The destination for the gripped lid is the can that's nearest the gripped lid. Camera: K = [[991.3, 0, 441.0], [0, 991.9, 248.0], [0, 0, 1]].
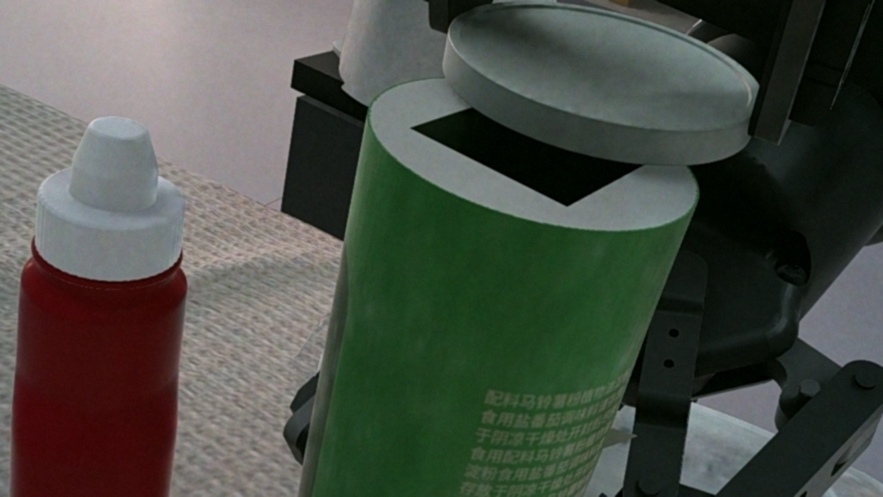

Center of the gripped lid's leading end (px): (596,91)
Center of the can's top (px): (534,143)
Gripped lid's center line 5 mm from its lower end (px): (601,70)
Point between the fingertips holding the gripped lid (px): (611,62)
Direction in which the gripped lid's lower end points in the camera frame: [-0.16, 0.84, 0.52]
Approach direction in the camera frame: [-0.20, 0.85, 0.48]
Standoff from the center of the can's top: 2.9 mm
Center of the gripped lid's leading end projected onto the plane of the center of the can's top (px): (592,103)
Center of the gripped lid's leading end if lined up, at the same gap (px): (538,129)
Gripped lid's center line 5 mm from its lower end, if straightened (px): (602,69)
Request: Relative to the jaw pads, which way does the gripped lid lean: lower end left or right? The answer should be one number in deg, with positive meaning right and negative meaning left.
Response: -1
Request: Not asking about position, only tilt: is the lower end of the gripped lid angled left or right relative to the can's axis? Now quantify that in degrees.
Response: Right, 2°
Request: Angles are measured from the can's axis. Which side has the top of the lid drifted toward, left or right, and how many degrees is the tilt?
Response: Left, 2°
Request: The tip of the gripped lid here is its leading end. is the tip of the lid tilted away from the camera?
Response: yes
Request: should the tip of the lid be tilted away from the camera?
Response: no
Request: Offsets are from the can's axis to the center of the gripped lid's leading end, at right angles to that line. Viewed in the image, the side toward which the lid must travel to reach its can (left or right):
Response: Left
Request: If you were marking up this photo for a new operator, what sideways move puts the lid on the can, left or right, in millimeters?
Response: Left, 9.2 mm
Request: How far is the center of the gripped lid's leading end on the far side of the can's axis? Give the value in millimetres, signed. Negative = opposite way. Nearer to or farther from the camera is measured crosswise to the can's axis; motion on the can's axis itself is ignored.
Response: 32.6
